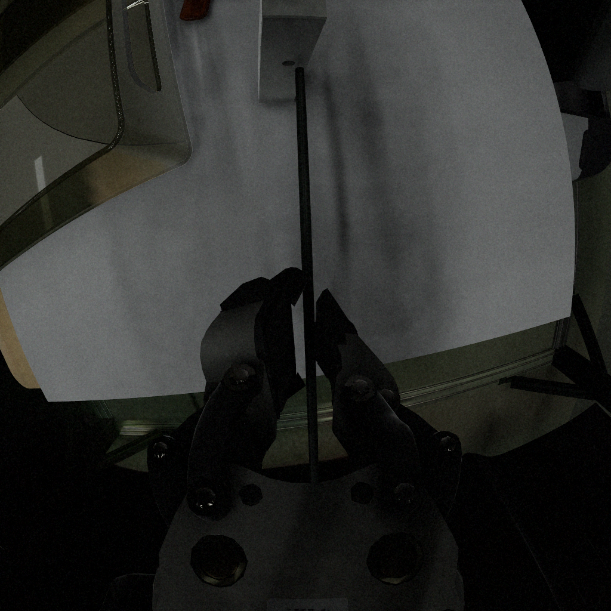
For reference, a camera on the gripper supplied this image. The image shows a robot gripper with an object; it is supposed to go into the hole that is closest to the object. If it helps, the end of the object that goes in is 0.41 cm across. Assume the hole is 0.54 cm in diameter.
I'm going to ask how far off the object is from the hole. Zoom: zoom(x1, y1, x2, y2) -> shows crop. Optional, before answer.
zoom(250, 40, 350, 140)
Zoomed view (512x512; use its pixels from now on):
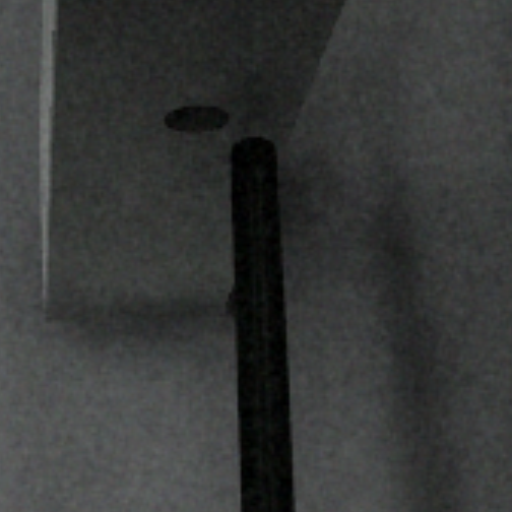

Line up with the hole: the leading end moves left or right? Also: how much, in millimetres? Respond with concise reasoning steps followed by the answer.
Leading end at (253, 141), hole at (196, 119)
Gap along the axis ≈ 1.5 mm
Pushed straight in, it lands at (252, 126)
Its miss has a component of 55.2 px right
Scale that way ≈ 12.39 px/mm
Offset = 55.2 / 12.39 = 4.5 mm
=> 4.5 mm left

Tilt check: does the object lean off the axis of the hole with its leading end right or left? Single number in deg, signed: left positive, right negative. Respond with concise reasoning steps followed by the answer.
Leading end at (253, 141)
20 mm back along its center line: (261, 350)
If it were straight, that would be at (264, 351)
The difference has a component of 2.4 px left
At about 12.6 px/mm, that's 2.4 / 12.6 = 0.2 mm
Its rear end leans asin(0.2 / 20) = 1° that way, so its leading end points right
=> -1

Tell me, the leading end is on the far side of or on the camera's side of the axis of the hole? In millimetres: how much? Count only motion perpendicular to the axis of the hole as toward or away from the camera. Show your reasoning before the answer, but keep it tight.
Leading end at (253, 141), hole at (196, 119)
Gap along the axis ≈ 1.5 mm
Pushed straight in, it lands at (252, 126)
Its miss has a component of 10.3 px away from the camera
Scale that way ≈ 5.0 px/mm
Offset = 10.3 / 5.0 = 2.1 mm
=> 2.1 mm to the far side

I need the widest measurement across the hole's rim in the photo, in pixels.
67

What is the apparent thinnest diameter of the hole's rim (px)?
27

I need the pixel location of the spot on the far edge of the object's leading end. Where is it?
(253, 151)

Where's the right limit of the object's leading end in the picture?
(277, 140)

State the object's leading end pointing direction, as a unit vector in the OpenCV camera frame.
[-0.04, -0.95, -0.32]
